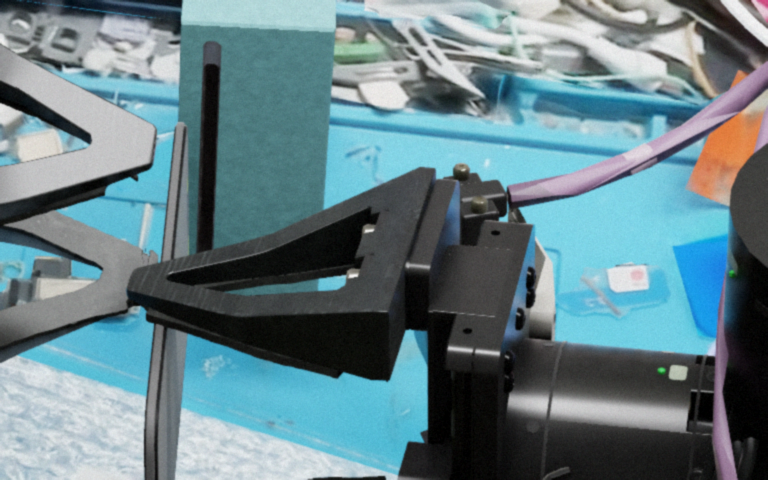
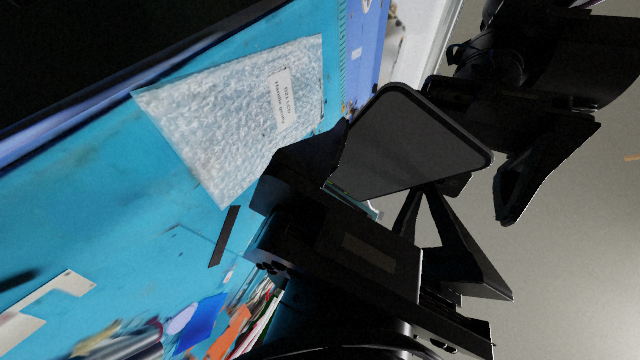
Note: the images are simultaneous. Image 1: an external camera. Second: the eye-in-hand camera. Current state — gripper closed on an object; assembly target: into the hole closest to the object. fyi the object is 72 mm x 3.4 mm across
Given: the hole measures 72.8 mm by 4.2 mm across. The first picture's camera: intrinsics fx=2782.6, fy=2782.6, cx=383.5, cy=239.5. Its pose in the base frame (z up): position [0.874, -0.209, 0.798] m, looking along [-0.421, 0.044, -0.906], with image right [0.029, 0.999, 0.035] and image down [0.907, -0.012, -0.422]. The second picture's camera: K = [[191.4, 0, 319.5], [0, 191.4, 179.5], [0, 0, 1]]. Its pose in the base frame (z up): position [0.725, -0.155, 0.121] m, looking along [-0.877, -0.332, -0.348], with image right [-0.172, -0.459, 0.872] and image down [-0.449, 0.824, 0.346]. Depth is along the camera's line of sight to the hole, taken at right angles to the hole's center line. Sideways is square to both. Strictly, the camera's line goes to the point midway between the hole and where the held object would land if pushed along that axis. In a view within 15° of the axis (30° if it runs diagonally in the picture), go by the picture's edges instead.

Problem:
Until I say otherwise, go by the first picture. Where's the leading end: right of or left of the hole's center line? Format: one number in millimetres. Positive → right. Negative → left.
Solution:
-6

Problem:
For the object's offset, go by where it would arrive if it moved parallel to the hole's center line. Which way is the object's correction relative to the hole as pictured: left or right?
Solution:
Right

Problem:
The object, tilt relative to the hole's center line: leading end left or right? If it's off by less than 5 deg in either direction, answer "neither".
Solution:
neither

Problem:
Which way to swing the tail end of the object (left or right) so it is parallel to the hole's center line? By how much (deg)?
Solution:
Right, 1 deg

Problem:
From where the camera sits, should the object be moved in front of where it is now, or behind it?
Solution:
in front

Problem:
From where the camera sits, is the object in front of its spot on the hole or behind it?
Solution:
behind

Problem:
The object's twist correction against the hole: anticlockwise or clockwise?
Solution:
The twist correction is clockwise.

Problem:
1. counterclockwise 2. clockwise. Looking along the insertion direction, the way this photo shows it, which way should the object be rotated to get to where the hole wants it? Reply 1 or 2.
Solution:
2

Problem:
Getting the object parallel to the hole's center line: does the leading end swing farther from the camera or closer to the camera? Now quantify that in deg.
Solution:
Closer, 1 deg
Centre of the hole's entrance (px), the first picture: [207, 170]
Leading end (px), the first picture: [183, 213]
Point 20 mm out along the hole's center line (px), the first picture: [205, 209]
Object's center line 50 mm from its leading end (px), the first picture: [173, 314]
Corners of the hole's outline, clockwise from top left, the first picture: [204, 63], [219, 64], [211, 272], [196, 271]
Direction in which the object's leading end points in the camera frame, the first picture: [-0.01, -0.57, 0.82]
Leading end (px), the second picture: [334, 186]
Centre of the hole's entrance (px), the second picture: [342, 198]
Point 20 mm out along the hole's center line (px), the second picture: [350, 195]
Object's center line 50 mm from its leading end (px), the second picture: [355, 174]
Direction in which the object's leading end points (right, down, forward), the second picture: [-0.31, 0.24, 0.92]
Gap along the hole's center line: 0 mm
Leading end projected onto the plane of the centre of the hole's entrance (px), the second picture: [334, 186]
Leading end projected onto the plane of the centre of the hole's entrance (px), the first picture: [183, 212]
